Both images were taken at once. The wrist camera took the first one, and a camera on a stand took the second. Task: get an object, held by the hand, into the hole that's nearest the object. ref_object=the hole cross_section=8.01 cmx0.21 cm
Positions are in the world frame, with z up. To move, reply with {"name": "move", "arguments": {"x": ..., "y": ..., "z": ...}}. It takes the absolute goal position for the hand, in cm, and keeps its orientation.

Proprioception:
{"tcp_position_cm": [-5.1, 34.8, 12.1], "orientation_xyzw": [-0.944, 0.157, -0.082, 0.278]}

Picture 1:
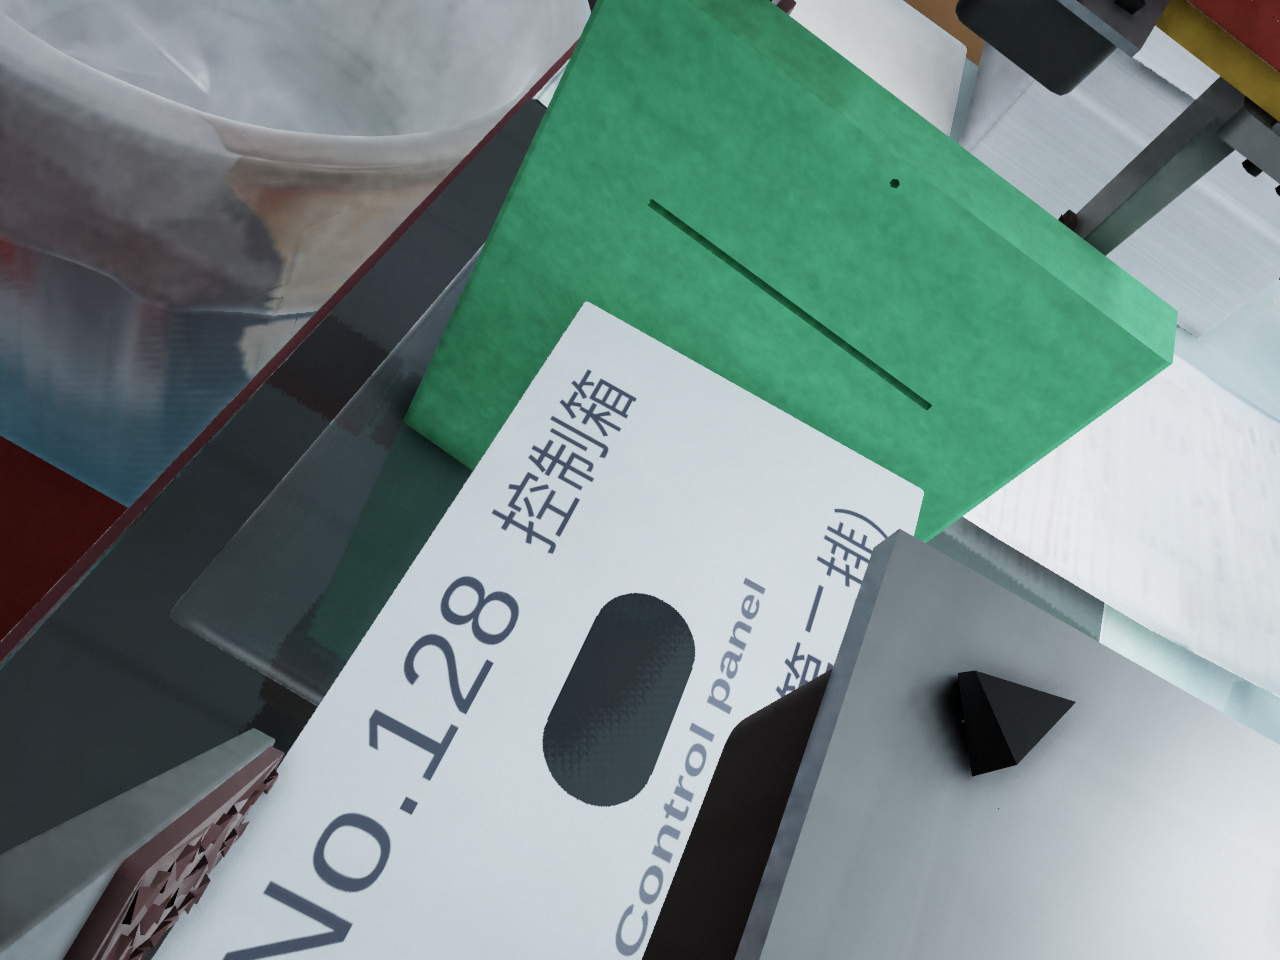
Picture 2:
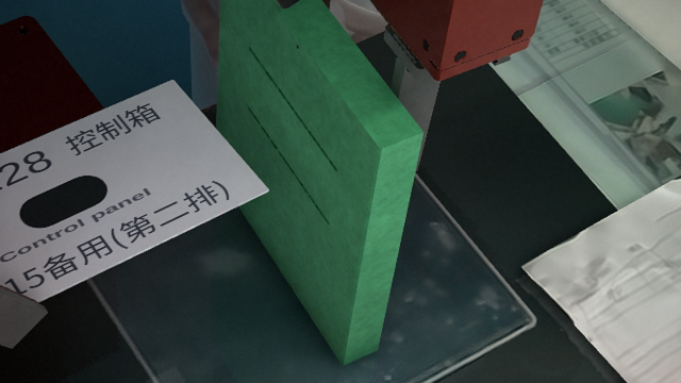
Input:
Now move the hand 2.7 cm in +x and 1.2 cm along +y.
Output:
{"name": "move", "arguments": {"x": -2.4, "y": 36.0, "z": 12.1}}
